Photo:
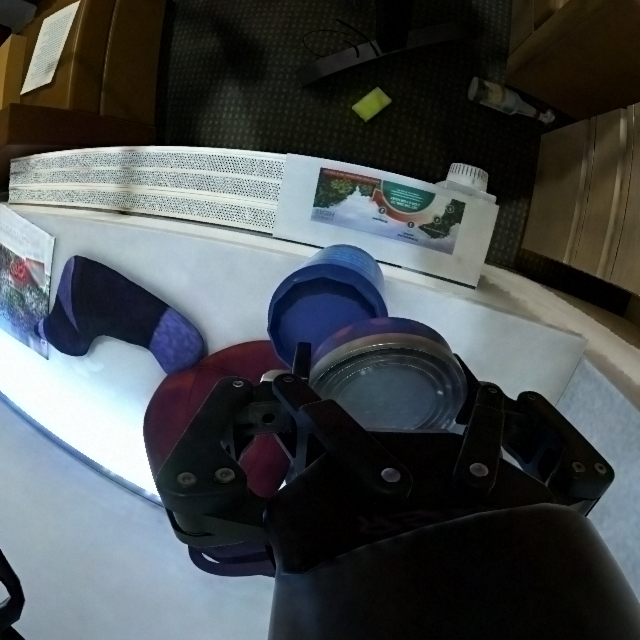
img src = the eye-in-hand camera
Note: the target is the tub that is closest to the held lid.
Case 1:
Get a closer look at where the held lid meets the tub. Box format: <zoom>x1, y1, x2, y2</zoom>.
<zoom>200, 210, 520, 530</zoom>
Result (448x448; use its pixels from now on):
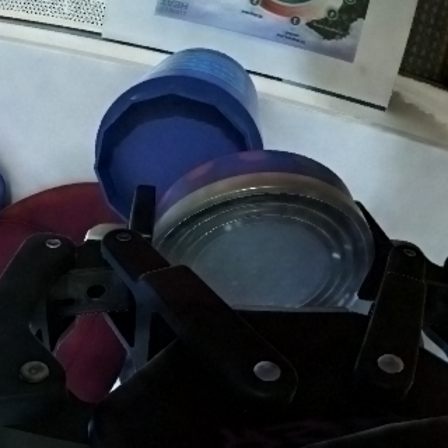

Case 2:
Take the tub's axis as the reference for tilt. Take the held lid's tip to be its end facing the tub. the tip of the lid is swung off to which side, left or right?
left

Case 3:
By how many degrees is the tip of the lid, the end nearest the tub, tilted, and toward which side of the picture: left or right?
8° to the left

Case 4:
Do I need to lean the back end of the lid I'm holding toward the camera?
Yes.

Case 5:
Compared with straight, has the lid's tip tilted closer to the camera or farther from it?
Closer to the camera.

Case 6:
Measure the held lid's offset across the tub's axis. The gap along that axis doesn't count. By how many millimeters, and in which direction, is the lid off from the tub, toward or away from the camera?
8.0 mm away from the camera

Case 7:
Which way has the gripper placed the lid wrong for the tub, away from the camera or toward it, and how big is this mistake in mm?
Away from the camera, 8.0 mm.

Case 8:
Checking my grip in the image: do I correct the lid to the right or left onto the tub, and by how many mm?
Left, 34.3 mm

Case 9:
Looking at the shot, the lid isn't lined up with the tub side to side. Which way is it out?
Right

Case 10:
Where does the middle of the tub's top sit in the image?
[172, 171]

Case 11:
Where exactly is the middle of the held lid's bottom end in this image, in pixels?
[254, 239]

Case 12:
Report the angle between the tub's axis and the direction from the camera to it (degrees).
25

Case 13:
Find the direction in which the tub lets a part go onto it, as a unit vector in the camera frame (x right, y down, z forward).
[0.16, -0.35, 0.92]

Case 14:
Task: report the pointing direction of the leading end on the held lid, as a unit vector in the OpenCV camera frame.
[0.05, -0.53, 0.85]

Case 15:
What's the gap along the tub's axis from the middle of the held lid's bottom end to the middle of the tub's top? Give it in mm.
28.4 mm

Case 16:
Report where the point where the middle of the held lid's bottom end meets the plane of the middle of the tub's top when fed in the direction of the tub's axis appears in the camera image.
[253, 202]

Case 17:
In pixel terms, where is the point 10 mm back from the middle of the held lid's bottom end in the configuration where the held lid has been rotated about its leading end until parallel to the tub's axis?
[254, 255]

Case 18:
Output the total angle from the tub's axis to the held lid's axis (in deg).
13
